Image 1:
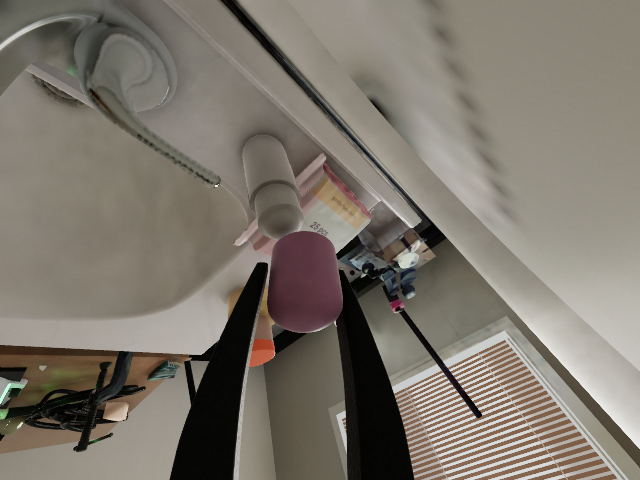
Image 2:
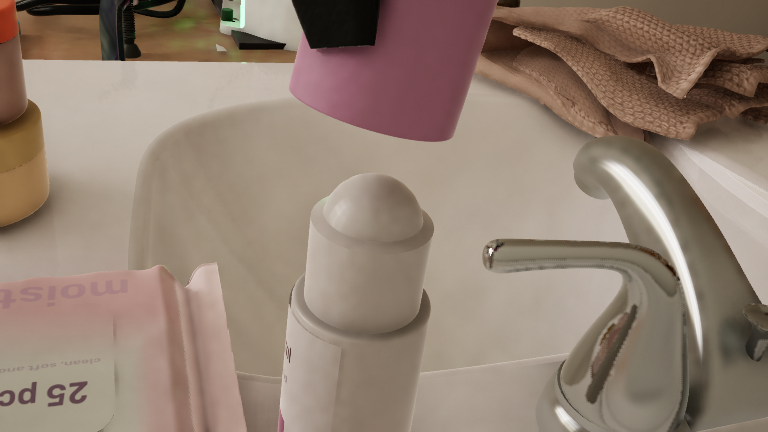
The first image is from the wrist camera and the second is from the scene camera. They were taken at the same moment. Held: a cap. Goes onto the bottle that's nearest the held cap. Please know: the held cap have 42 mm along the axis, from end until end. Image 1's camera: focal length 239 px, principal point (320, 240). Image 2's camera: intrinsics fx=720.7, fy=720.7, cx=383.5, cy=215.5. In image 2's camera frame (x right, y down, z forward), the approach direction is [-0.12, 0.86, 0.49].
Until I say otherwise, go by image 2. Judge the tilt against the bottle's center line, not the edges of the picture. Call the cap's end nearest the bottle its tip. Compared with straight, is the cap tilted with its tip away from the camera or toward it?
It's tilted with its tip toward the camera.

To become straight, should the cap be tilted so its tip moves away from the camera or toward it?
It should be tilted so its tip moves away from the camera.

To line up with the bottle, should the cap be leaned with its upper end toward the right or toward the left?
Its upper end should be leaned toward the left.

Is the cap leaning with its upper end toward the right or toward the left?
Its upper end is leaning toward the right.

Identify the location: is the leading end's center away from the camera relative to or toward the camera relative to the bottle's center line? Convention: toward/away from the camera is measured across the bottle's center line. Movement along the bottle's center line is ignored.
Toward

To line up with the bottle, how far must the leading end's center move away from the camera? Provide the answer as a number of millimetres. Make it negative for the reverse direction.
7.1

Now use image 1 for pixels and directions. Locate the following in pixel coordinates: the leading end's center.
(304, 255)

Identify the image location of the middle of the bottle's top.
(284, 234)

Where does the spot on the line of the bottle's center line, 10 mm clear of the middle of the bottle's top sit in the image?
(287, 245)

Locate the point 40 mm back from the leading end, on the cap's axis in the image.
(305, 317)

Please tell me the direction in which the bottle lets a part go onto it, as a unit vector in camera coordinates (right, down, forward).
[-0.27, -0.69, 0.67]

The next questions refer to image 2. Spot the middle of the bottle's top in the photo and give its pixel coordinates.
(378, 179)

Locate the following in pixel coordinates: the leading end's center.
(371, 110)

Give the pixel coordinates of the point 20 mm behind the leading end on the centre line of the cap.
(398, 18)

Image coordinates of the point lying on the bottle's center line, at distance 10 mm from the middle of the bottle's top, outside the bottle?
(383, 140)

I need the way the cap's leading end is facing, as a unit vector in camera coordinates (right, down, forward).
[-0.28, 0.90, 0.34]

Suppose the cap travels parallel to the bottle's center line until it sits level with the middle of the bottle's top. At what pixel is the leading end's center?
(361, 191)

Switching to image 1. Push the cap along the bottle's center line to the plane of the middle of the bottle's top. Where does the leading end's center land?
(296, 232)

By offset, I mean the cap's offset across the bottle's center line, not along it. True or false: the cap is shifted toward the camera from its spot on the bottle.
False
